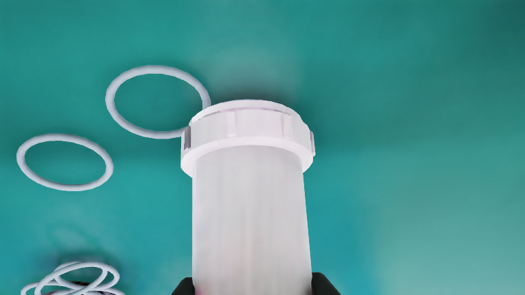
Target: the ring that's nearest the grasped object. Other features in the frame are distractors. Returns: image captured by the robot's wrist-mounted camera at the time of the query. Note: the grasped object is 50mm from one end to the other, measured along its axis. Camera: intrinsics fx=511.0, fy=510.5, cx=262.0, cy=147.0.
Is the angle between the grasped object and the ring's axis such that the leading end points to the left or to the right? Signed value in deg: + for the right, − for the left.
-1

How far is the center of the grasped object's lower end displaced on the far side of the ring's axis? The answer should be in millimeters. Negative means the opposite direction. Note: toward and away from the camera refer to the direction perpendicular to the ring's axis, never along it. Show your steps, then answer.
Leading end at (245, 125), ring at (158, 107)
Gap along the axis ≈ 4.6 mm
Pushed straight on, it lands at (244, 110)
Its miss has a component of 2.5 px further from the camera
Scale that way ≈ 2.88 px/mm
Offset = 2.5 / 2.88 = 0.9 mm
Answer: 0.9

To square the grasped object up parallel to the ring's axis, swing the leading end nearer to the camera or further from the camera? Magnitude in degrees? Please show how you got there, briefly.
If it were straight, the grasped object would be seen about 49° from end-on
It's seen about 64° from end-on
Its rear end leans 64 - 49 = 15° further from the camera, so its leading end points nearer to the camera
Answer: 15° further
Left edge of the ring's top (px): (104, 106)
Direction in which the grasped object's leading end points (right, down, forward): [-0.05, -0.92, 0.40]
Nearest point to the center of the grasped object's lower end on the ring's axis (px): (157, 121)
